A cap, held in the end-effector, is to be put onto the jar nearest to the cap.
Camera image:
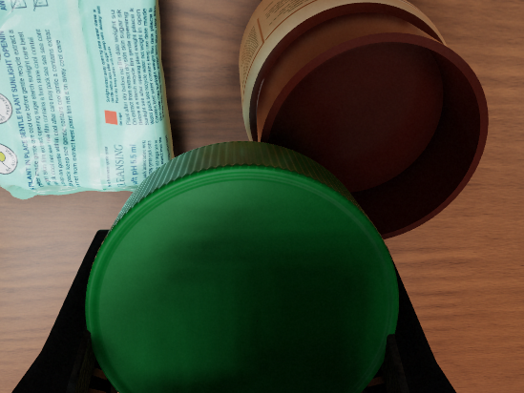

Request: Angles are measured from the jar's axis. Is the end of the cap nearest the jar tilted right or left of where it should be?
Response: left
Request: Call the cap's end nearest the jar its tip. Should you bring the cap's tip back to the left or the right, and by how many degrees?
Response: The right, 4°
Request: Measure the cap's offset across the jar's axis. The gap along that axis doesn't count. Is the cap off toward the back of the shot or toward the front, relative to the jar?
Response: Toward the back
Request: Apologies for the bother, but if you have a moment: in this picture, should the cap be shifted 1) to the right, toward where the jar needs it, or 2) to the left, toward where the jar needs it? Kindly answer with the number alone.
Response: 1
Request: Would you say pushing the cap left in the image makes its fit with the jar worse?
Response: Yes
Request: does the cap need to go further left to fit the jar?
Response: no
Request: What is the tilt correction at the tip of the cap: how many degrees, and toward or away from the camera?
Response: 15° toward the camera
